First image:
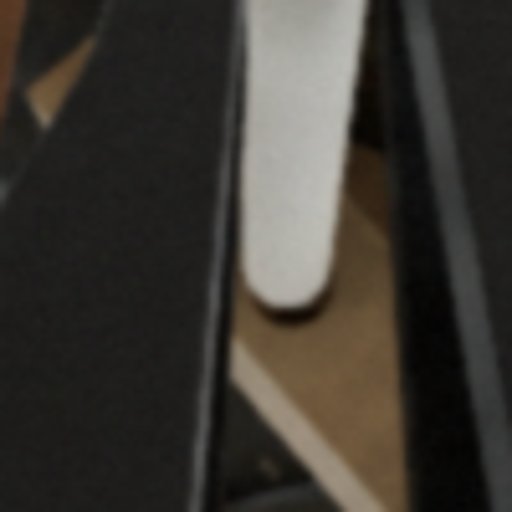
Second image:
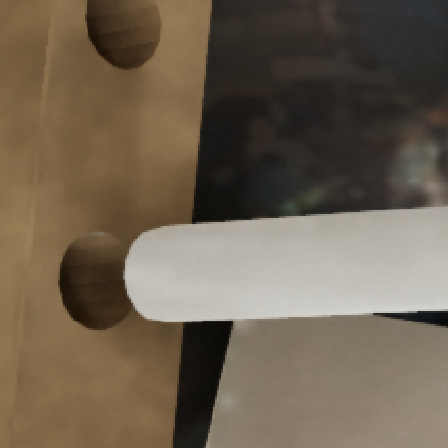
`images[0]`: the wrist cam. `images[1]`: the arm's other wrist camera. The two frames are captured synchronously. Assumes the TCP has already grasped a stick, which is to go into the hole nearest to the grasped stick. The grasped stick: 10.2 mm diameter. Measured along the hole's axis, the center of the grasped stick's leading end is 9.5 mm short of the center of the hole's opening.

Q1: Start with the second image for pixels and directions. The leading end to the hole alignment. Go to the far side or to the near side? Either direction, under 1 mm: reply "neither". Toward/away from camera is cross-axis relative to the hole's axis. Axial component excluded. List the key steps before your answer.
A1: The second image: leading end at (157, 274), hole at (98, 280)
The first image: leading end at (286, 267), hole at (290, 283)
Let g be the gap along the axis, d the offset away from the second image's camera, and s the offset downward in the second image
s ≈ -0.1 mm
In the second image it looks 6.1 mm out along the axis: 0.66 g + 0.75 d = 6.1
In the first image it looks -0.2 mm across the axis (right is positive): 0.74 d + 0.67 s = -0.2
Solving: g = 9.4 mm, d = -0.2 mm
=> neither
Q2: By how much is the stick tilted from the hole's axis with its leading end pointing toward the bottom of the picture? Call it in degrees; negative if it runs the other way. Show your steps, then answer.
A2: Leading end at (157, 274)
30 mm back along its center line: (378, 261)
If it were straight, that would be at (364, 255)
The difference has a component of 7.4 px toward the bottom of the picture
At about 9.83 px/mm, that's 7.4 / 9.83 = 0.8 mm
Its back end leans asin(0.8 / 30) = 2° that way, so its leading end points toward the top of the picture
=> -2
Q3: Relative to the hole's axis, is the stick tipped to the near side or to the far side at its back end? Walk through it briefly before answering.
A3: Leading end at (157, 274)
30 mm back along its center line: (378, 261)
If it were straight, that would be at (364, 255)
The difference has a component of 14.3 px to the far side
At about 6.71 px/mm, that's 14.3 / 6.71 = 2.1 mm
Its back end leans asin(2.1 / 30) = 4° that way, so its leading end points to the near side
=> far side
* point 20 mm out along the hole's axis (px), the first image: (283, 246)
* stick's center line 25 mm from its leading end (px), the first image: (289, 207)
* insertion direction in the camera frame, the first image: [0.09, 0.38, 0.92]
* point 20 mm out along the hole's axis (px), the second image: (227, 269)
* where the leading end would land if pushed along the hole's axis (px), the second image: (97, 280)
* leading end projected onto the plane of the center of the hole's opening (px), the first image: (289, 283)
